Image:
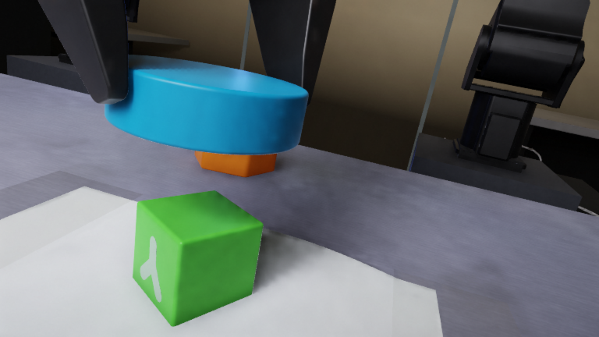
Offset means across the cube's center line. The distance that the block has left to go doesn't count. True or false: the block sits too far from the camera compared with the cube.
True
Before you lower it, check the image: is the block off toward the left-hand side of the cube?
Yes
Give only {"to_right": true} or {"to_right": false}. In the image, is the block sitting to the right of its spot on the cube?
{"to_right": false}
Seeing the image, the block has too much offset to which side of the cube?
The left
